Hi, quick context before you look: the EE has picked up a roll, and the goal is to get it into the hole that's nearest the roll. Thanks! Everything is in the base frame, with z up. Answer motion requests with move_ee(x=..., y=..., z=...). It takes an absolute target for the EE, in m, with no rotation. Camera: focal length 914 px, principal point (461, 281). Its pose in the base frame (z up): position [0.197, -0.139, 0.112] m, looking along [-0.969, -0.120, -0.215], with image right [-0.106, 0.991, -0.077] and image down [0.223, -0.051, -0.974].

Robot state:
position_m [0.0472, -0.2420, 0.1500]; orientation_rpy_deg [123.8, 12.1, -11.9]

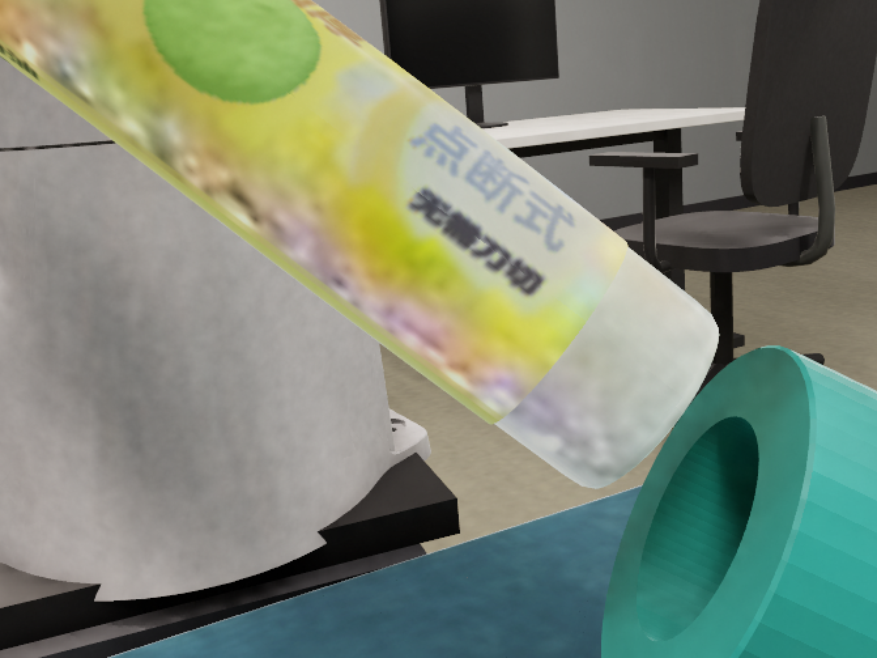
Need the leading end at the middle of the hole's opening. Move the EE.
move_ee(x=0.0510, y=-0.2364, z=0.1302)
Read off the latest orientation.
[123.8, 12.1, -11.9]
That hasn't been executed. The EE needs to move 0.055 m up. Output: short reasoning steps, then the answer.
Now at [0.0472, -0.2420, 0.1500]
Move by [0.0000, 0.0000, 0.0550]
x: 0.0472 + 0.0000 = 0.0472
y: -0.2420 + 0.0000 = -0.2420
z: 0.1500 + 0.0550 = 0.2050
Answer: move_ee(x=0.0472, y=-0.2420, z=0.2050)
